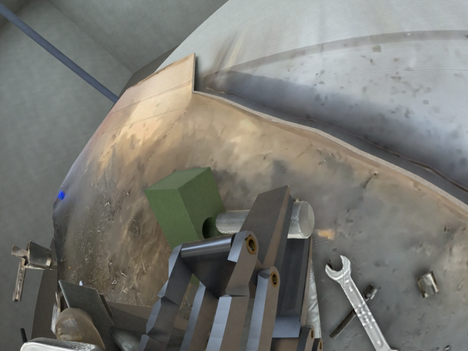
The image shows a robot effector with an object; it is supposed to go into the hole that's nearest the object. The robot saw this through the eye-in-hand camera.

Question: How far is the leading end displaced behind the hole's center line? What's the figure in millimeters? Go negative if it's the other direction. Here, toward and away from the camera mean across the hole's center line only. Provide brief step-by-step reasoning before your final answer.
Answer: Leading end at (223, 222), hole at (210, 229)
Gap along the axis ≈ 3.7 mm
Pushed straight in, it lands at (219, 222)
Its miss has a component of 8.9 px away from the viewer
Scale that way ≈ 0.8 px/mm
Offset = 8.9 / 0.8 = 11.1 mm
=> 11.1
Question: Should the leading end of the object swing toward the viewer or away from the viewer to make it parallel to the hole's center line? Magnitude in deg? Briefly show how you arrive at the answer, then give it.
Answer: Leading end at (223, 222)
50 mm back along its center line: (273, 221)
If it were straight, that would be at (279, 225)
The difference has a component of 5.2 px toward the viewer
At about 0.62 px/mm, that's 5.2 / 0.62 = 8.4 mm
Its rear end leans asin(8.4 / 50) = 10° that way, so its leading end points away from the viewer
=> 10° toward
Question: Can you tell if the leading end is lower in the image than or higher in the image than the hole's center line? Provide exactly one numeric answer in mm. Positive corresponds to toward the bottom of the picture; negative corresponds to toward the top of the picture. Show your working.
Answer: Leading end at (223, 222), hole at (210, 229)
Gap along the axis ≈ 3.7 mm
Pushed straight in, it lands at (219, 222)
Its miss has a component of 7.6 px toward the top of the picture
Scale that way ≈ 1.24 px/mm
Offset = 7.6 / 1.24 = 6.1 mm
=> -6.1
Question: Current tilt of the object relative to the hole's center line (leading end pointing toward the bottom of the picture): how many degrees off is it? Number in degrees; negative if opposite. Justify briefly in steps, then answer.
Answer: Leading end at (223, 222)
50 mm back along its center line: (273, 221)
If it were straight, that would be at (279, 225)
The difference has a component of 3.8 px toward the top of the picture
At about 1.45 px/mm, that's 3.8 / 1.45 = 2.6 mm
Its rear end leans asin(2.6 / 50) = 3° that way, so its leading end points toward the bottom of the picture
=> 3
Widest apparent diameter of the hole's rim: 24 px
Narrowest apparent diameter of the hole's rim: 16 px
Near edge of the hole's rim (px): (202, 228)
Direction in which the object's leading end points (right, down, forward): [-0.71, 0.15, 0.69]
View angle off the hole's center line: 49°
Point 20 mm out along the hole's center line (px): (230, 231)
